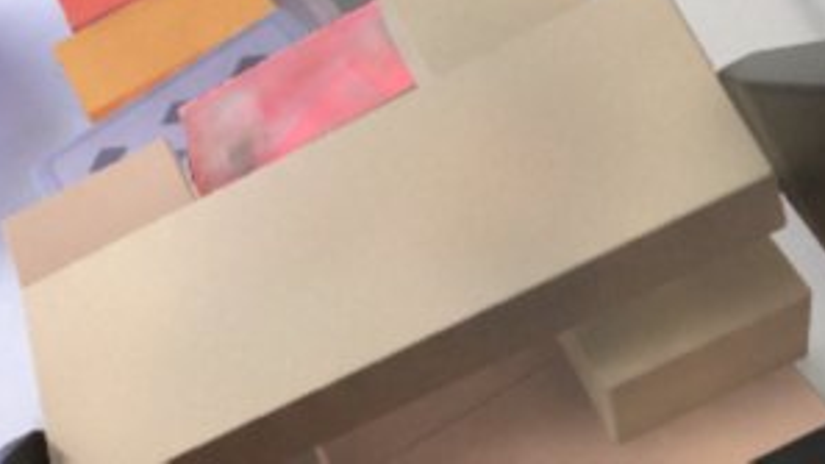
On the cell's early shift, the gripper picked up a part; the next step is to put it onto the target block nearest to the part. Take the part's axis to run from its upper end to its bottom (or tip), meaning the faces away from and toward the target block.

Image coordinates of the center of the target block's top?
(416, 335)
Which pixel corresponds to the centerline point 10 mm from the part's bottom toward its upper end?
(376, 251)
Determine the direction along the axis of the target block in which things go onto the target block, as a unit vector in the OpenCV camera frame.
[0.23, 0.65, 0.73]
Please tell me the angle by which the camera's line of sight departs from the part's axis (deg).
26°
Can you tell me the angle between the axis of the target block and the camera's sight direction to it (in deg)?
31°
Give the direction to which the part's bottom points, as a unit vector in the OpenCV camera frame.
[0.36, 0.44, 0.82]
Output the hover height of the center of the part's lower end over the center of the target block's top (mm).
24.6 mm
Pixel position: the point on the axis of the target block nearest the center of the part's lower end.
(371, 229)
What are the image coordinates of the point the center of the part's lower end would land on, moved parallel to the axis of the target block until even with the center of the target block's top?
(451, 385)
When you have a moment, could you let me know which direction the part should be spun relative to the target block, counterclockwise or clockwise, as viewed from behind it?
Counterclockwise
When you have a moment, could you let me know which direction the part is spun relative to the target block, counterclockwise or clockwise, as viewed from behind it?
Clockwise
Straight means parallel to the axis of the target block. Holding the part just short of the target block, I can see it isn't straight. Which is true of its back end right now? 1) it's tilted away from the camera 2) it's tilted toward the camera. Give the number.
2
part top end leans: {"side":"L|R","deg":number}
{"side":"L","deg":12}
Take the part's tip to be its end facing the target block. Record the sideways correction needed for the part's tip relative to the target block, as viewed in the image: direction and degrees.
Left, 12°
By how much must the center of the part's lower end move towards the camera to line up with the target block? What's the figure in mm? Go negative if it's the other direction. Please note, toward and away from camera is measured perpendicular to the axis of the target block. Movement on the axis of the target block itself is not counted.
-8.3
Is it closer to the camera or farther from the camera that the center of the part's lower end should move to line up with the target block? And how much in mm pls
farther, 8.3 mm
